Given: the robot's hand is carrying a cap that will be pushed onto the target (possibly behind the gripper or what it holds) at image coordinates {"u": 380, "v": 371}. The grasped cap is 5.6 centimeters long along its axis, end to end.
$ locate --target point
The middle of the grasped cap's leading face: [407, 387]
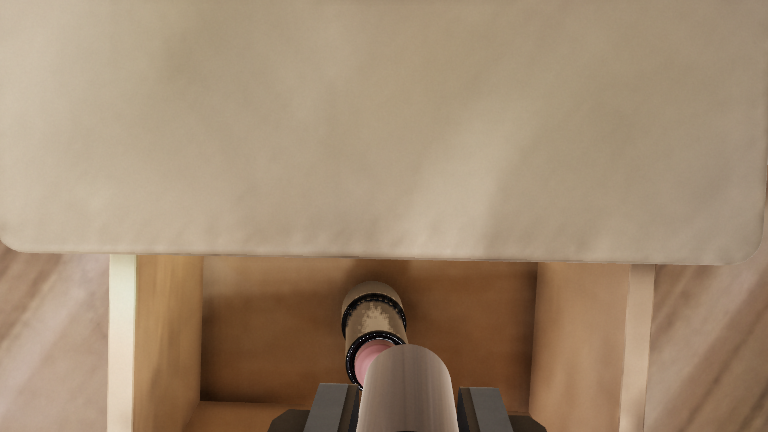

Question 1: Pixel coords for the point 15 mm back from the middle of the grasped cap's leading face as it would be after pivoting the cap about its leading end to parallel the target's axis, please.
[412, 408]

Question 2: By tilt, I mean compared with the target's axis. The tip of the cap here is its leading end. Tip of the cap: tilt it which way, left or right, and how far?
3° to the left

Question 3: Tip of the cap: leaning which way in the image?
Right

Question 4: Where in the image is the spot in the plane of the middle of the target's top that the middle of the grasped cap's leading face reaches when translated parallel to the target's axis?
[403, 368]

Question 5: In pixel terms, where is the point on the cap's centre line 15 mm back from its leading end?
[407, 408]

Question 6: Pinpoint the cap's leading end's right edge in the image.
[450, 380]

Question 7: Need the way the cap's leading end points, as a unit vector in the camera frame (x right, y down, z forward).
[0.03, -0.08, 1.00]

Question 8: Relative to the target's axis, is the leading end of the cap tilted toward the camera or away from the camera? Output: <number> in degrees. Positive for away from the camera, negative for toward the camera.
1

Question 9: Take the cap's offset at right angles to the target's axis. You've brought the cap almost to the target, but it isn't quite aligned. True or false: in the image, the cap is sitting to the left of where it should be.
False

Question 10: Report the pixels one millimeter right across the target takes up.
4.4
